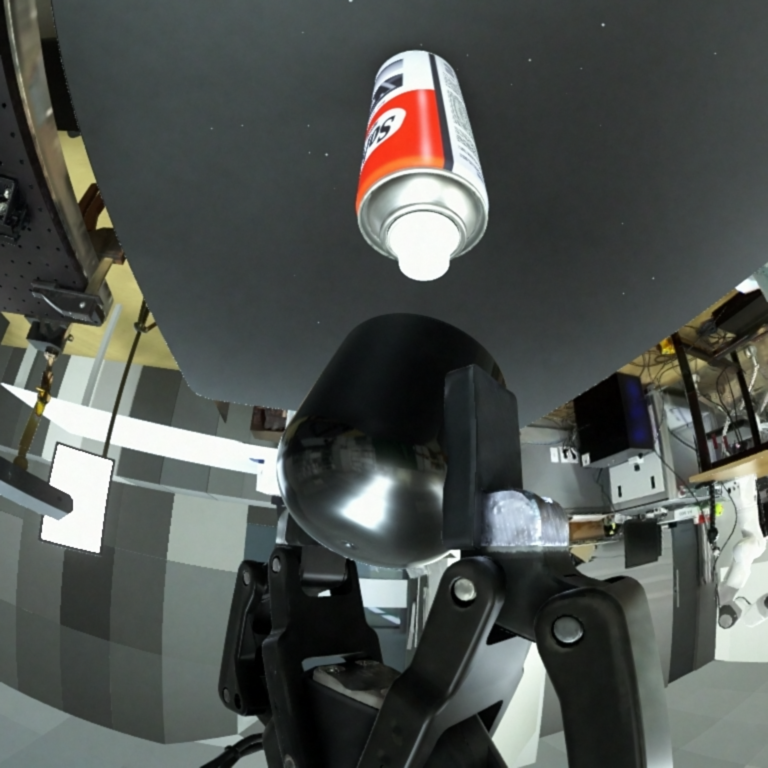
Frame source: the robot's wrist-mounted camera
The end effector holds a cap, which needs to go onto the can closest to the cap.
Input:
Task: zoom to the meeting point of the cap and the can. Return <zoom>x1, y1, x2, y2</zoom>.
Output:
<zoom>230, 150, 630, 550</zoom>
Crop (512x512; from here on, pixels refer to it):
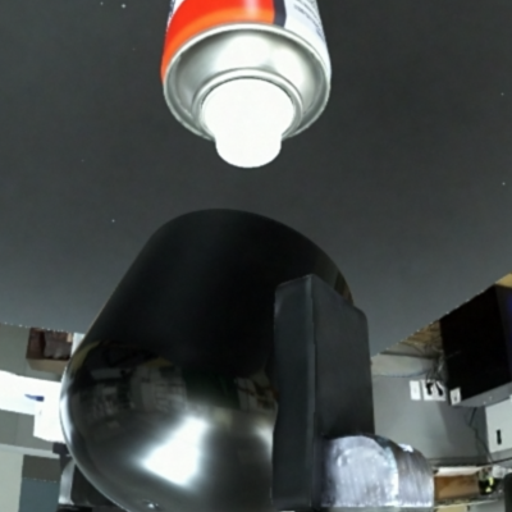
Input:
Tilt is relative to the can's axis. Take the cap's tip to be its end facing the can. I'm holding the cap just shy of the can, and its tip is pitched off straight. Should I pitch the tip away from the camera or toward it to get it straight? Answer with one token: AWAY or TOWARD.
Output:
TOWARD
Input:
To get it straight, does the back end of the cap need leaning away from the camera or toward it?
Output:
Away from the camera
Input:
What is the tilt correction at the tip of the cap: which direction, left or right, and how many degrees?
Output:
Left, 16.5°
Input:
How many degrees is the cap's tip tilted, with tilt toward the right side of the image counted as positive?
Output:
16.5°
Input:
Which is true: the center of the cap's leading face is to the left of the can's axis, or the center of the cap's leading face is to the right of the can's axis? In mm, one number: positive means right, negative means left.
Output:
-1.9
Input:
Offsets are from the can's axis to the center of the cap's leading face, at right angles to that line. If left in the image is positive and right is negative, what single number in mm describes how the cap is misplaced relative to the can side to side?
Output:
+1.9 mm
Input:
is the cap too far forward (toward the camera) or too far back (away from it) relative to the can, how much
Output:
too far back, 3.1 mm
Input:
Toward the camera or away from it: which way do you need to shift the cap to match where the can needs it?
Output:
Toward
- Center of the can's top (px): (248, 148)
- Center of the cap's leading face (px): (242, 305)
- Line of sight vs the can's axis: 48.5°
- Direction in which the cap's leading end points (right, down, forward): [0.35, -0.66, 0.66]
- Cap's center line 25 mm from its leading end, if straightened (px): (240, 410)
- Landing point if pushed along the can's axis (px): (241, 156)
